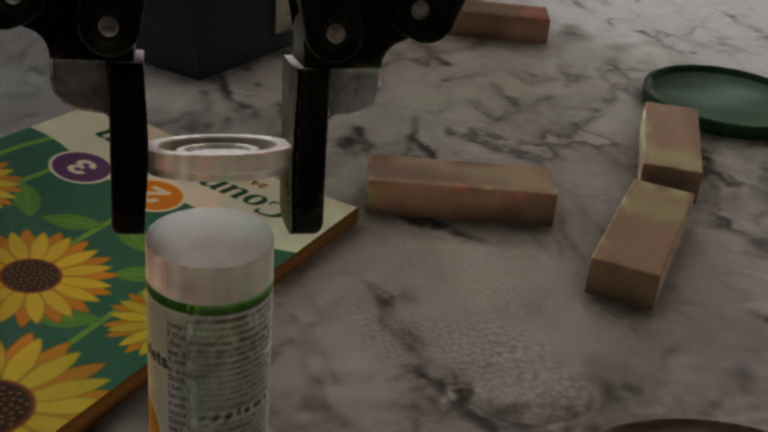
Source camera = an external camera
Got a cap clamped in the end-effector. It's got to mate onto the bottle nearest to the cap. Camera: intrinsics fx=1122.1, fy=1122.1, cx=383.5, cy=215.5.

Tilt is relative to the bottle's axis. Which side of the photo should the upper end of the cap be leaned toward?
The right.
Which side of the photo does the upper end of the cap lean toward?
The left.
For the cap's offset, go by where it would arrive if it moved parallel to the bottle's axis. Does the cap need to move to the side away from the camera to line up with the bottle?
No
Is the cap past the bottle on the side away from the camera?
Yes
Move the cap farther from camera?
No
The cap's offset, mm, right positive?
2 mm
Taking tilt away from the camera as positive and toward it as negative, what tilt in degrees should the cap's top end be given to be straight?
-16°
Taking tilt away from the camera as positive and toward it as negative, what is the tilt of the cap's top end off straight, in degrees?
+16°
